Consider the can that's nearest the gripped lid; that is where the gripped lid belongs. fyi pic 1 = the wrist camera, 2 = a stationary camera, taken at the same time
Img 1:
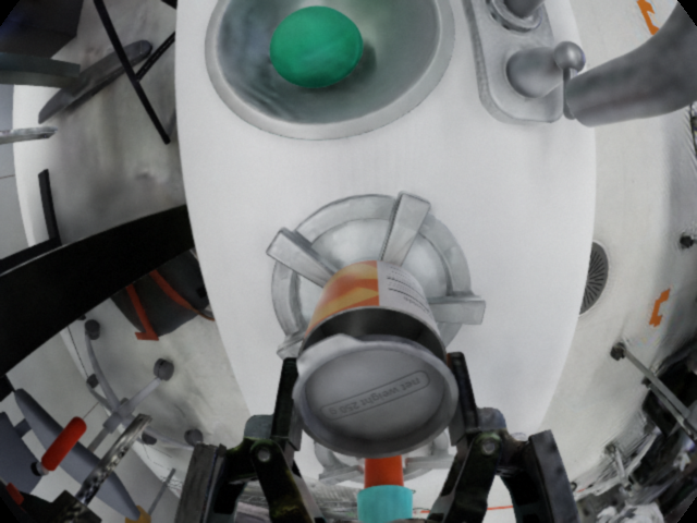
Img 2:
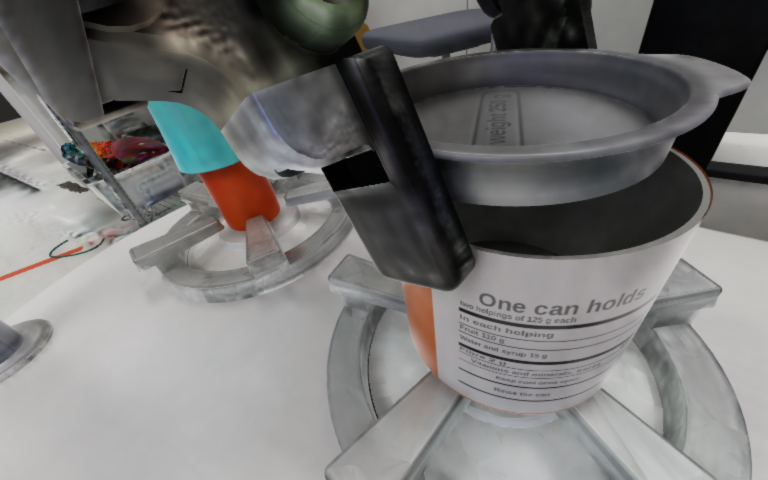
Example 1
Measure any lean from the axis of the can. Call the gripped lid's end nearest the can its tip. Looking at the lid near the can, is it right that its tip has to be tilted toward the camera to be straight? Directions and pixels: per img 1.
Yes
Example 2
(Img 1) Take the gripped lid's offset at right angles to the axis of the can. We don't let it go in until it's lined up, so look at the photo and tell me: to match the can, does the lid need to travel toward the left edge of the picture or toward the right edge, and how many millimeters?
Toward the left edge, 1.1 mm
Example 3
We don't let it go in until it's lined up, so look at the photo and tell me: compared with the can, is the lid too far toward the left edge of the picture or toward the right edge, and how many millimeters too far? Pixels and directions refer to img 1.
Toward the right edge, 1.1 mm
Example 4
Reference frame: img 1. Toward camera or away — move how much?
6.2 mm toward the camera.
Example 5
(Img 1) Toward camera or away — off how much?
6.2 mm away from the camera.
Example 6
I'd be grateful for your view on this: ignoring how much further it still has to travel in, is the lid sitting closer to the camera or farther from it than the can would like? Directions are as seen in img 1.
farther
